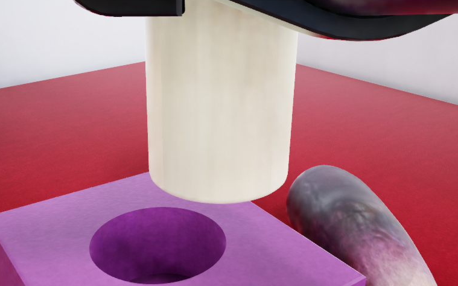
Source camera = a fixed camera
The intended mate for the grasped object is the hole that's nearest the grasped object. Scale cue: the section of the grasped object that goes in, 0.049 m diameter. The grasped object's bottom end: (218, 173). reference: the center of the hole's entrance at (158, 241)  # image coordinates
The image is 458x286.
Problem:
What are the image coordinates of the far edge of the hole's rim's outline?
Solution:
(161, 206)
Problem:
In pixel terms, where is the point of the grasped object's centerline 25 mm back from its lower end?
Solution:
(219, 106)
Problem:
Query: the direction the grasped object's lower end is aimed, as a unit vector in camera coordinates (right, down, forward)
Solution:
[-0.03, 0.93, 0.37]
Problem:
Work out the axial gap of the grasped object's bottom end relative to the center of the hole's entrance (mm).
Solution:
27.2
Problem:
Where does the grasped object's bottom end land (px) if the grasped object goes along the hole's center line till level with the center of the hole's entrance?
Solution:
(217, 237)
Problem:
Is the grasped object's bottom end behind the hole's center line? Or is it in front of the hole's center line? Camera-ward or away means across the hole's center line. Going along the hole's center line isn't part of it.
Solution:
behind
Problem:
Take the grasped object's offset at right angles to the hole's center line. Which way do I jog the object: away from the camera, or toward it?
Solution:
toward
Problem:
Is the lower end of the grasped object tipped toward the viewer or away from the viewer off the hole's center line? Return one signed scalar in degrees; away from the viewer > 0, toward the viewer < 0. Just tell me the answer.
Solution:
-1
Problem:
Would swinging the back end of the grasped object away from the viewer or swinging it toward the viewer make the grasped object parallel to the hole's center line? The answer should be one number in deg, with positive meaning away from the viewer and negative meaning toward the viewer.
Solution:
-1
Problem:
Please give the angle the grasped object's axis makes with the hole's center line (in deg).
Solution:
1
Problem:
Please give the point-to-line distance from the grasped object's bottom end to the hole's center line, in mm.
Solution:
21.8
